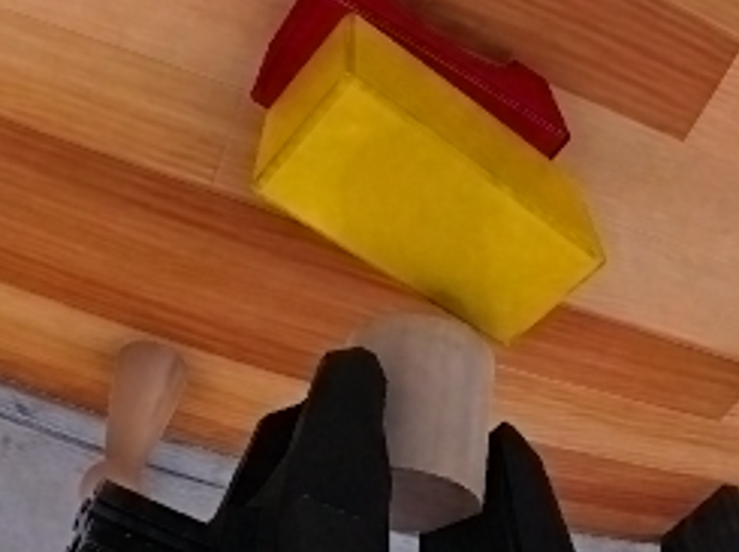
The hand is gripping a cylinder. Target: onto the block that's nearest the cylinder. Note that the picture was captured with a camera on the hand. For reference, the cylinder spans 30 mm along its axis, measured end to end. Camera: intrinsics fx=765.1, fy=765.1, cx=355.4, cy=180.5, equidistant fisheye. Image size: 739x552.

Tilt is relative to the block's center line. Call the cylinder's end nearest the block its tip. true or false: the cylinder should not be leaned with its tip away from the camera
false
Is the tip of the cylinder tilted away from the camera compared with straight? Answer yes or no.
no
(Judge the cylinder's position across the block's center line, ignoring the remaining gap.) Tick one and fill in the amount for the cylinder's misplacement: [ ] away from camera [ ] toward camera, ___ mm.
Away from camera, 27 mm
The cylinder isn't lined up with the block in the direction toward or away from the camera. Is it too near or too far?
Too far
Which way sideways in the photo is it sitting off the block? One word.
left
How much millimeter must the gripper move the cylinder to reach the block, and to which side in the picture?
5 mm to the right
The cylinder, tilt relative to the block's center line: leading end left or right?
right
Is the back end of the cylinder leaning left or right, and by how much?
Left, 9°
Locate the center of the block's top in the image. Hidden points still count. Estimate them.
(437, 230)
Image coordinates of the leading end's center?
(419, 358)
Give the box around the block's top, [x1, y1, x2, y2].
[246, 70, 610, 352]
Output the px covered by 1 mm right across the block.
5.8
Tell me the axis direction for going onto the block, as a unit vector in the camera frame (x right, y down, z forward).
[0.03, -0.53, 0.85]
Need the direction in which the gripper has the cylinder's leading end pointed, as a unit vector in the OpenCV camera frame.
[0.17, -0.68, 0.72]
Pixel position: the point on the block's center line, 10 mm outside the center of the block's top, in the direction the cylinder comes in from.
(441, 266)
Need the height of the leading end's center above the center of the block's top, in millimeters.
4 mm
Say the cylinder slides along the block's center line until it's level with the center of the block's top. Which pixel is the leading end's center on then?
(418, 343)
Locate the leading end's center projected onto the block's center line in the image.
(439, 245)
